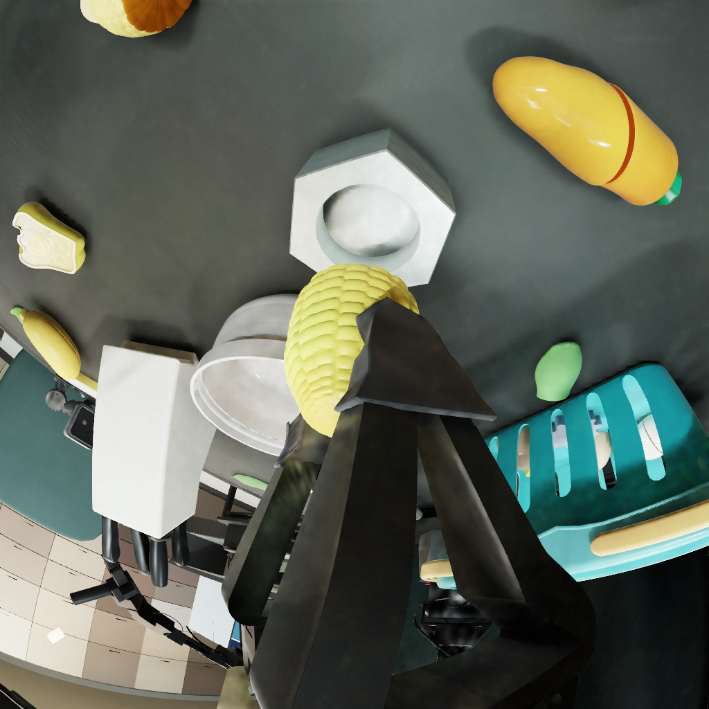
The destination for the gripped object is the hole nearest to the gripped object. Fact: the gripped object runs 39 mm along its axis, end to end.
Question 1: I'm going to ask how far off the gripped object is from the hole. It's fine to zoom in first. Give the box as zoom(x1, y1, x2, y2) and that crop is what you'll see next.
zoom(170, 170, 510, 510)
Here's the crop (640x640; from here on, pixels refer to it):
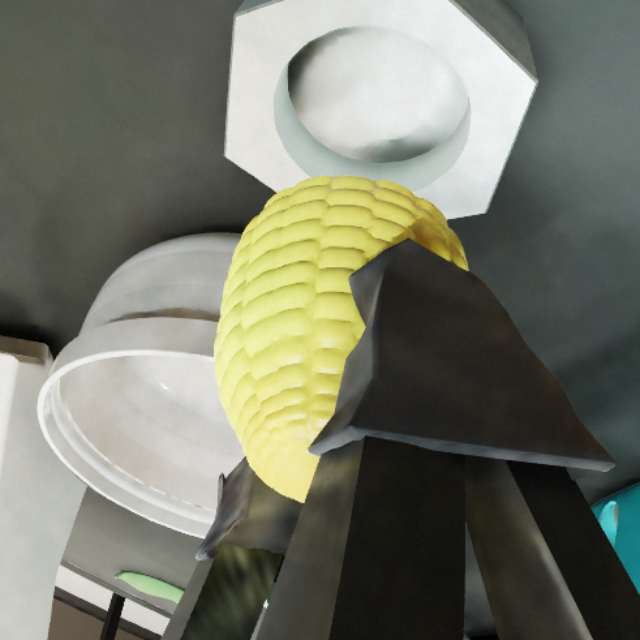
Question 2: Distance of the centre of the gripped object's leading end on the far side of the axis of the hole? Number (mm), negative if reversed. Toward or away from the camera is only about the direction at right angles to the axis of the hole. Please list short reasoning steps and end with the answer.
Leading end at x=350, y=274, hole at x=370, y=118
Gap along the axis ≈ 36.0 mm
Pushed straight in, it lands at x=373, y=149
Its miss has a component of 29.6 px further from the camera
Scale that way ≈ 4.31 px/mm
Offset = 29.6 / 4.31 = 6.9 mm
Final answer: 6.9
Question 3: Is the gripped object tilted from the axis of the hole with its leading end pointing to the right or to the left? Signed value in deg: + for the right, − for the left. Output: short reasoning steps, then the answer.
Leading end at x=350, y=274
20 mm back along its center line: x=335, y=367
If it were straight, that would be at x=331, y=375
The difference has a component of 2.2 px to the right
At about 7.39 px/mm, that's 2.2 / 7.39 = 0.3 mm
Its tail end leans asin(0.3 / 20) = 1° that way, so its leading end points to the left
Final answer: -1
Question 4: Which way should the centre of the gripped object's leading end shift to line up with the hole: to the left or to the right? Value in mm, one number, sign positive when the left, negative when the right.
1.8
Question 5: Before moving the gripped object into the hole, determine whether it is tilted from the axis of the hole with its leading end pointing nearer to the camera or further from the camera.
Further
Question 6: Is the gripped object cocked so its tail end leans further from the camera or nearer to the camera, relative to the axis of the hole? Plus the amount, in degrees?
5° nearer
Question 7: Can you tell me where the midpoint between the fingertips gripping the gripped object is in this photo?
x=349, y=323
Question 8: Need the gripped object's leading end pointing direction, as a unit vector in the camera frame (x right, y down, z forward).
[0.10, -0.71, 0.70]
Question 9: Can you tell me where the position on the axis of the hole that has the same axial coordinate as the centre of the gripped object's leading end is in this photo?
x=345, y=239
